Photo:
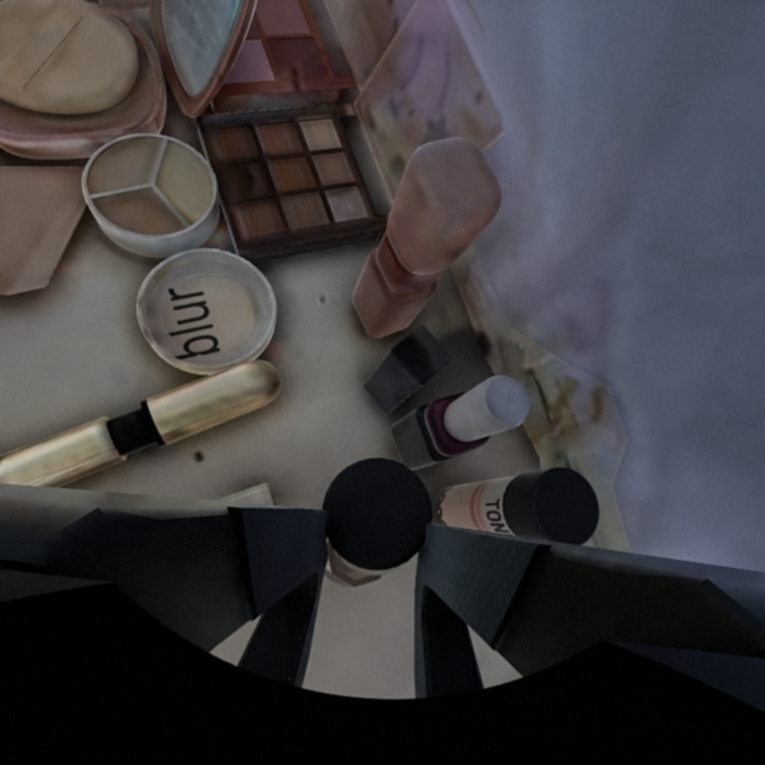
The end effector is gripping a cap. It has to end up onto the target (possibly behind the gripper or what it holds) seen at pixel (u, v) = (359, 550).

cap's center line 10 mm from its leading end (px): [376, 516]
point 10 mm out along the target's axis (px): [369, 553]
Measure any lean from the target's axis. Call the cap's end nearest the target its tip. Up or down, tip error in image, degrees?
Down 9°
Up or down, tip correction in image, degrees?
Up 9°
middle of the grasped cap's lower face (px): [374, 524]
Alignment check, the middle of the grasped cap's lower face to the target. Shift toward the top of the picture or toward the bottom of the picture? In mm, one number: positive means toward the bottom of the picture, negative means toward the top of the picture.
5.8
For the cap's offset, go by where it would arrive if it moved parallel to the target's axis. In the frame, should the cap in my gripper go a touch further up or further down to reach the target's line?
down
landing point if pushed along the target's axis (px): [364, 523]
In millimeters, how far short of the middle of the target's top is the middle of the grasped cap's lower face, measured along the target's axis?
Unclear when looking along the axis: probably 8 to 20 mm. A look from the side would settle it.
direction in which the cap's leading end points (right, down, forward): [-0.04, 0.43, 0.90]
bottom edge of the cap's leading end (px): [374, 575]
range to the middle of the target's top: 11.2 cm
